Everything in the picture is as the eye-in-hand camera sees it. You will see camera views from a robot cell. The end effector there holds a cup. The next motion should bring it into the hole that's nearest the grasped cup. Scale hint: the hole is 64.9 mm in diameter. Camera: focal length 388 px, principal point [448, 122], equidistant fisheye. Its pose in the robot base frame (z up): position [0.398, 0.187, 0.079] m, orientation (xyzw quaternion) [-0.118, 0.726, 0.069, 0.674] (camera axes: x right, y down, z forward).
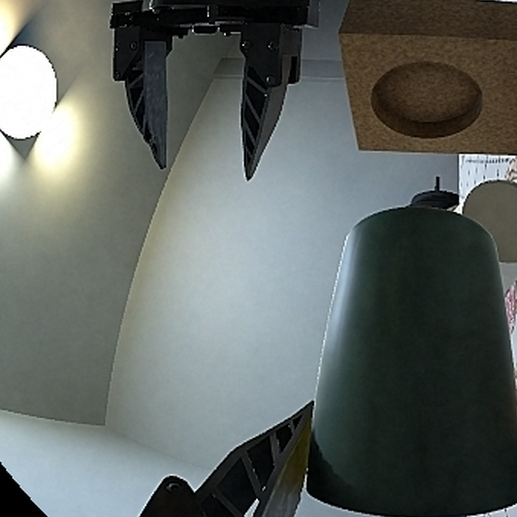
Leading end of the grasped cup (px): [421, 238]
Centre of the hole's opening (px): [426, 104]
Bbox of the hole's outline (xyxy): [370, 61, 483, 138]
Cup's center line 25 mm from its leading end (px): [419, 292]
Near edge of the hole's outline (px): [428, 61]
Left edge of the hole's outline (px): [370, 102]
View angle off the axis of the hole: 47°
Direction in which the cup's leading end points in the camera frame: [-0.01, -0.70, 0.71]
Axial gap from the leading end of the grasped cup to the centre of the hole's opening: 86 mm
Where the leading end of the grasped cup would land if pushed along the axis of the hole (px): [426, 92]
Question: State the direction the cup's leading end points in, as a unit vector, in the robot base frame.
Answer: [0.87, -0.49, -0.01]
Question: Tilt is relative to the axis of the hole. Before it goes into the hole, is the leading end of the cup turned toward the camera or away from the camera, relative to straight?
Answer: away
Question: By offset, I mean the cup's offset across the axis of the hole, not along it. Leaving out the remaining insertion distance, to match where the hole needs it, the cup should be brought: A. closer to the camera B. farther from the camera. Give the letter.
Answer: B
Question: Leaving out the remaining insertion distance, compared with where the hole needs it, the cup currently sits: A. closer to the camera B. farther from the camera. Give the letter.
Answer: A
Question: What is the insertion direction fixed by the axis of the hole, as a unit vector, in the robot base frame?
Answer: [0.82, -0.57, 0.00]
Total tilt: 5°
